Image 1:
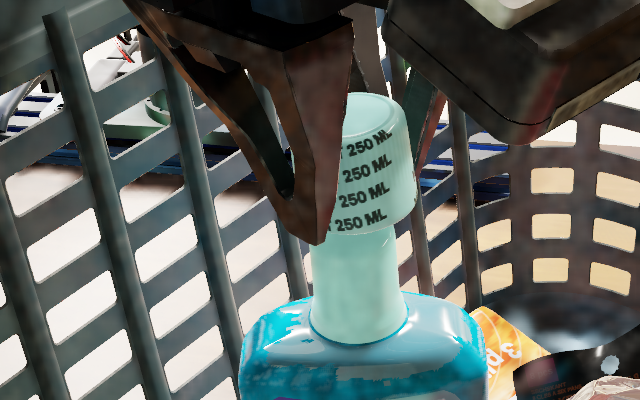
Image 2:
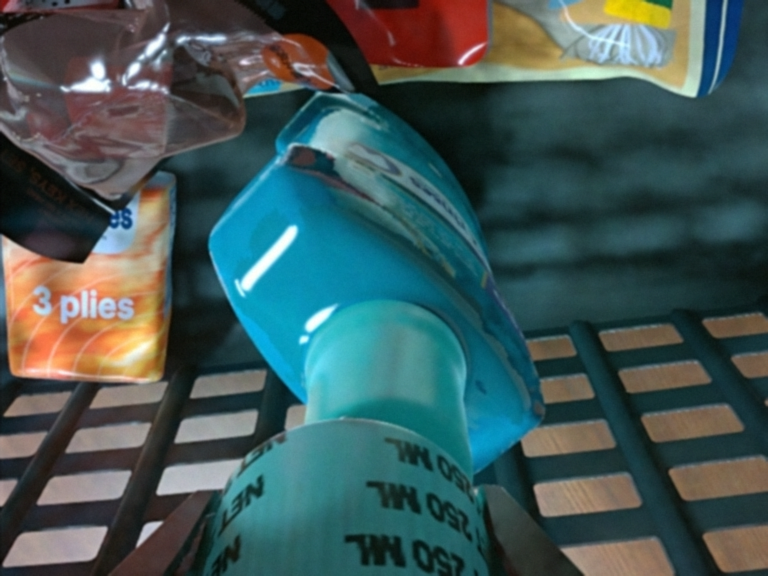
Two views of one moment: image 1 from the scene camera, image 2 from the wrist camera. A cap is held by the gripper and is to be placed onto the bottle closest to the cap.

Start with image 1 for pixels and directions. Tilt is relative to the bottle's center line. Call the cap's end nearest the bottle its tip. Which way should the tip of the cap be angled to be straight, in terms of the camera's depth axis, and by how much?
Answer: Away from the camera, 2°
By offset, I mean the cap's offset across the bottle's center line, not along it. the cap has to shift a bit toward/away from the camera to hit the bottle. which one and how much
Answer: toward, 4.1 mm
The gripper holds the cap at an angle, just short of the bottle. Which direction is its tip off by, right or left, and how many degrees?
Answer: Right, 3 degrees
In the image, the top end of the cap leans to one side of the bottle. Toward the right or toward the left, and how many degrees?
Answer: Toward the left, 3°
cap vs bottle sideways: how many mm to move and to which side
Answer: 2.6 mm, left
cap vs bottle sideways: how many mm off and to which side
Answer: 2.6 mm, right
